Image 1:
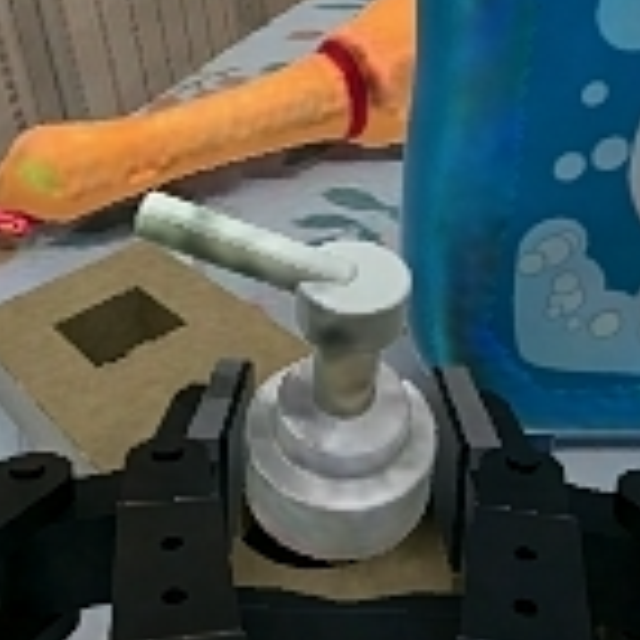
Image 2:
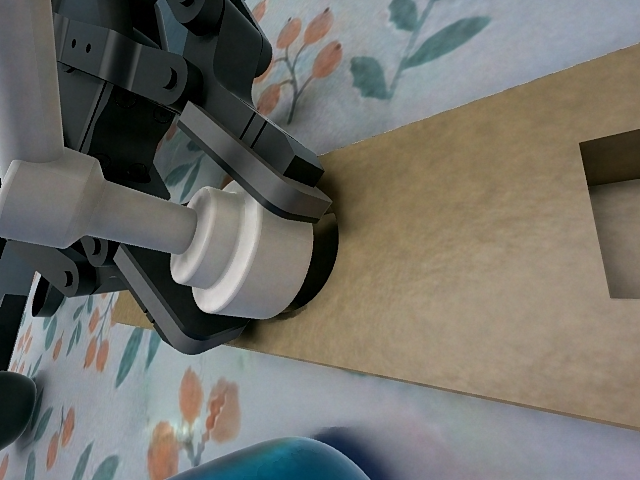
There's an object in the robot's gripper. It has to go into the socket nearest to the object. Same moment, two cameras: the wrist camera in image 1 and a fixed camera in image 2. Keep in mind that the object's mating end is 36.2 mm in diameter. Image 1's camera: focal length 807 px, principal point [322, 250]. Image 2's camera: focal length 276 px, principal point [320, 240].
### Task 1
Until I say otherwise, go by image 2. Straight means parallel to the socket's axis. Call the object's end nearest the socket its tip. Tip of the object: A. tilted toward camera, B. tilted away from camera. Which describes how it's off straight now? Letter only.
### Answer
A
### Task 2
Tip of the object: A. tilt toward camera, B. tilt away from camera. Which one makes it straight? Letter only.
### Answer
B
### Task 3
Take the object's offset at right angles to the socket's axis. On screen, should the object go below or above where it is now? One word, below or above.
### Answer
above
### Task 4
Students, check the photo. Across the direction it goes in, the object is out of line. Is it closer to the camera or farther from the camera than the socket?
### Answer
Farther
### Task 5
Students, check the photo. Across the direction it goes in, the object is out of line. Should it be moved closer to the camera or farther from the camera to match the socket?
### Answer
Closer
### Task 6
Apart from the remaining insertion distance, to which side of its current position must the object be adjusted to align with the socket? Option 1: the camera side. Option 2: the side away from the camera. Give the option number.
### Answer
1
